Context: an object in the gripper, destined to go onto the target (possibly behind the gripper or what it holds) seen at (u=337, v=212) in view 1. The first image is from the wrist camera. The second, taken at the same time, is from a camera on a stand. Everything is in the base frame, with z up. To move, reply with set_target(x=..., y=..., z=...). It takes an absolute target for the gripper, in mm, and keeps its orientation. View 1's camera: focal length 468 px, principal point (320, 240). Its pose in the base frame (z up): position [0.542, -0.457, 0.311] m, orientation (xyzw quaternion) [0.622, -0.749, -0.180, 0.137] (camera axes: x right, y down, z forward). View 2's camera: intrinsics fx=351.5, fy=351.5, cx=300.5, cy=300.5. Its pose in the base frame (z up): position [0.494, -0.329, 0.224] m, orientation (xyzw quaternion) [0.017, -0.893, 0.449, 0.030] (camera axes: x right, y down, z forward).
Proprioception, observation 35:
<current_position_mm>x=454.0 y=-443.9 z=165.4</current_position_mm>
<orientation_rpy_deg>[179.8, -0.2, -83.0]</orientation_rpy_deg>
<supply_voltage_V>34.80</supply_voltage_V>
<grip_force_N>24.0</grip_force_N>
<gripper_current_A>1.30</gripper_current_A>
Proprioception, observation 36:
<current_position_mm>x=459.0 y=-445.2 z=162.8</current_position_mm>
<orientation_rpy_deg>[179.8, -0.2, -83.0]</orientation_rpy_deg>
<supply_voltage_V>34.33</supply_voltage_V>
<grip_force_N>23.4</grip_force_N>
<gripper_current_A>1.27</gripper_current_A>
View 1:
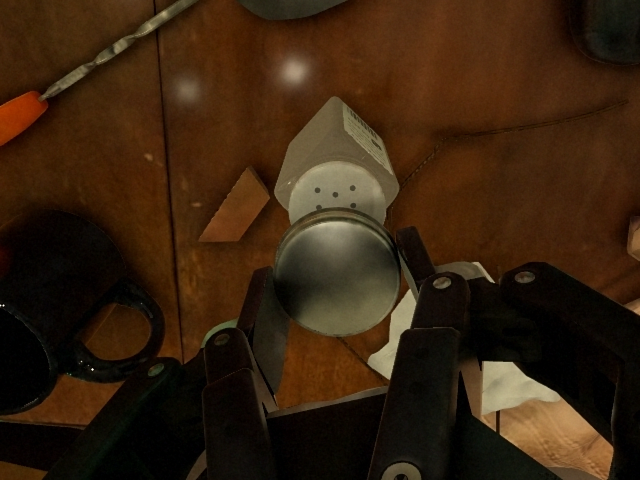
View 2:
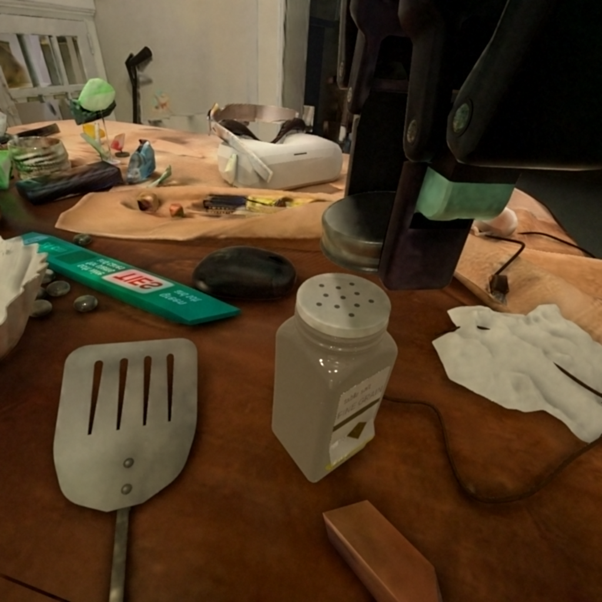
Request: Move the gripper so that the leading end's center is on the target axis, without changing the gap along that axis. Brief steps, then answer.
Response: Now at x=459.0 y=-445.2 z=162.8
Move by x=9.7 y=-2.1 z=0.0
x: 459.0 + 9.7 = 468.7
y: -445.2 - 2.1 = -447.3
z: 162.8 + 0.0 = 162.8
Final answer: set_target(x=468.7, y=-447.3, z=162.8)
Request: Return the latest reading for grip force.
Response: 23.4 N
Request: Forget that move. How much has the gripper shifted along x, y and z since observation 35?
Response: x=5.0 y=-1.3 z=-2.6
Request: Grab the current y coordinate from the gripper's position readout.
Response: -445.2
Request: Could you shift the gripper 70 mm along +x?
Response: set_target(x=529.0, y=-445.2, z=162.8)
